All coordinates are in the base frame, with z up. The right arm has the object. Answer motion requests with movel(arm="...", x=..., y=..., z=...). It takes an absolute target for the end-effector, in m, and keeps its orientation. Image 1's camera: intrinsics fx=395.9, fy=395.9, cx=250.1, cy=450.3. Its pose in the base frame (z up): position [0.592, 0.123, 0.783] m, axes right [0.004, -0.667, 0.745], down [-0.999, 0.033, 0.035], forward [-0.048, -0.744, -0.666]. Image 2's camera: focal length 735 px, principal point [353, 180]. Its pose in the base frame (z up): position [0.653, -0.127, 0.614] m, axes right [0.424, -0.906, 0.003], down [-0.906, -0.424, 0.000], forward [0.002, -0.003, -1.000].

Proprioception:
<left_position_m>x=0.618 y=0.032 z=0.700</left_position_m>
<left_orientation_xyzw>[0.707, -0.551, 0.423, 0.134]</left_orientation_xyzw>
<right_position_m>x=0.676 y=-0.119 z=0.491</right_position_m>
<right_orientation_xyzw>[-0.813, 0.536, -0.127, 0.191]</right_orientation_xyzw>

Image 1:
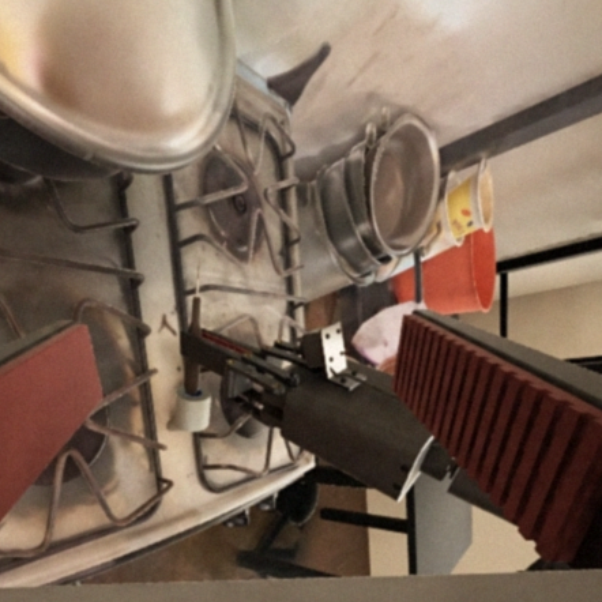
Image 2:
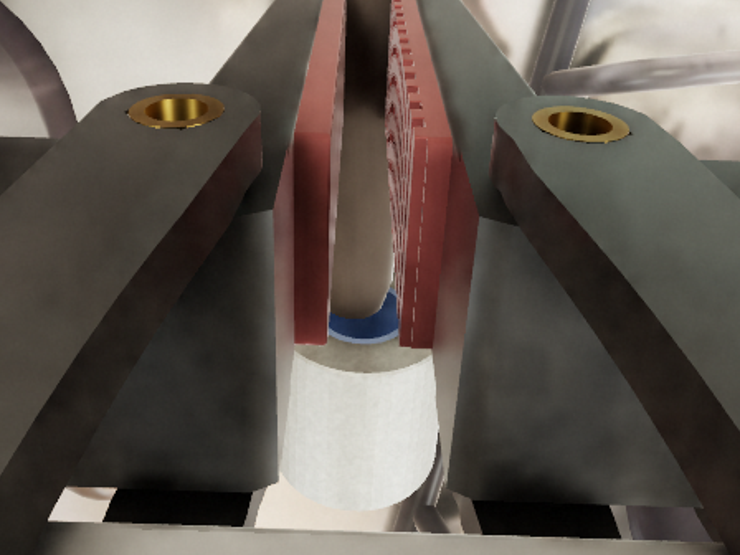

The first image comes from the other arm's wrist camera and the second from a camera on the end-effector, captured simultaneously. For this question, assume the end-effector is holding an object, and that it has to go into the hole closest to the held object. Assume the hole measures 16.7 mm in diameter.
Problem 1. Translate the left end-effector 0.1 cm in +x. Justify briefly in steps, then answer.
Now at x=0.618 y=0.032 z=0.700
Move by x=0.001 y=0.000 z=0.000
x: 0.618 + 0.001 = 0.619
y: 0.032 + 0.000 = 0.032
z: 0.700 + 0.000 = 0.700
Answer: movel(arm="left", x=0.619, y=0.032, z=0.700)
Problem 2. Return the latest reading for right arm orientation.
[-0.813, 0.536, -0.127, 0.191]
